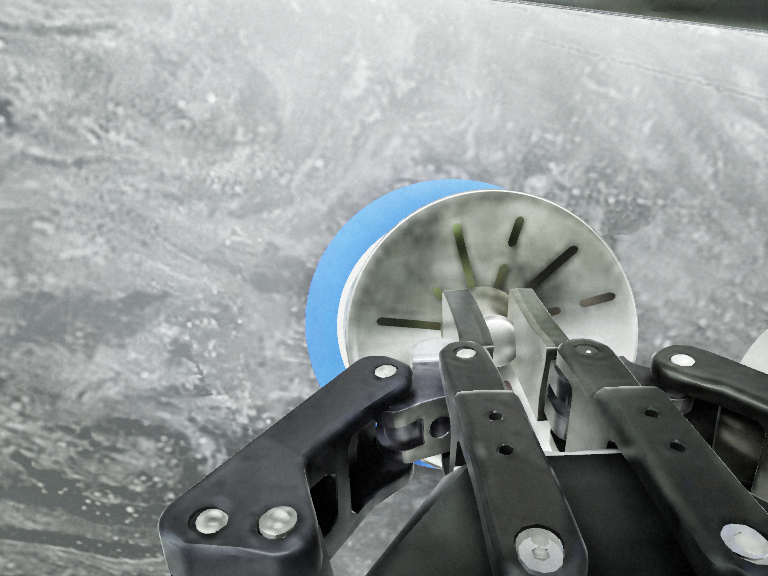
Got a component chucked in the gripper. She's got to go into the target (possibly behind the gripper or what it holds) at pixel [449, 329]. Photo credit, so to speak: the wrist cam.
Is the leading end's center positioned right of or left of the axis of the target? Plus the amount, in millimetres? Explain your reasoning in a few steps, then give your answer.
Leading end at (481, 327), target at (449, 329)
Gap along the axis ≈ 17.0 mm
Pushed straight in, it lands at (478, 318)
Its miss has a component of 28.8 px right
Scale that way ≈ 2.86 px/mm
Offset = 28.8 / 2.86 = 10.1 mm
Answer: 10.1 mm right
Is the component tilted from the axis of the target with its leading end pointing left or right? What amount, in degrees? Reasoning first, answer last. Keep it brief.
Leading end at (481, 327)
20 mm back along its center line: (491, 336)
If it were straight, that would be at (485, 341)
The difference has a component of 6.1 px right
At about 3.53 px/mm, that's 6.1 / 3.53 = 1.7 mm
Its back end leans asin(1.7 / 20) = 5° that way, so its leading end points left
Answer: 5° left
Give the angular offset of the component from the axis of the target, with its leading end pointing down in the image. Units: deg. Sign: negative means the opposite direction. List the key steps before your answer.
Leading end at (481, 327)
20 mm back along its center line: (491, 336)
If it were straight, that would be at (485, 341)
The difference has a component of 4.5 px up in the image
At about 3.42 px/mm, that's 4.5 / 3.42 = 1.3 mm
Its back end leans asin(1.3 / 20) = 4° that way, so its leading end points down in the image
Answer: 4
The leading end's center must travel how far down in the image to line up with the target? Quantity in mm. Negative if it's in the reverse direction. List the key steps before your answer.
Leading end at (481, 327), target at (449, 329)
Gap along the axis ≈ 17.0 mm
Pushed straight in, it lands at (478, 318)
Its miss has a component of 11.3 px up in the image
Scale that way ≈ 2.79 px/mm
Offset = 11.3 / 2.79 = 4.1 mm
Answer: 4.1
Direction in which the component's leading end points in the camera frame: [0.02, -0.06, 1.00]
